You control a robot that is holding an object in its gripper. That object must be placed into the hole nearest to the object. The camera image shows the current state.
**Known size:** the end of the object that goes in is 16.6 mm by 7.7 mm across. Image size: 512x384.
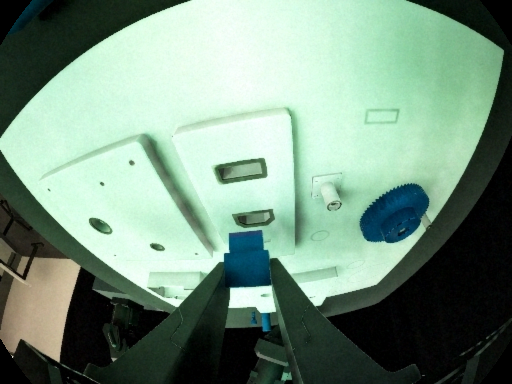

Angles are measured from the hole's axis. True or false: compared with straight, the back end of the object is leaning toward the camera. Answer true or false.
false
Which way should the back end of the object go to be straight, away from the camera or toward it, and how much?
Toward the camera, 15.8 degrees.
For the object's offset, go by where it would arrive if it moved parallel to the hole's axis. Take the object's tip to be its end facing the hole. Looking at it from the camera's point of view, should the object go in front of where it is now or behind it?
behind
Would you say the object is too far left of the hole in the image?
Yes
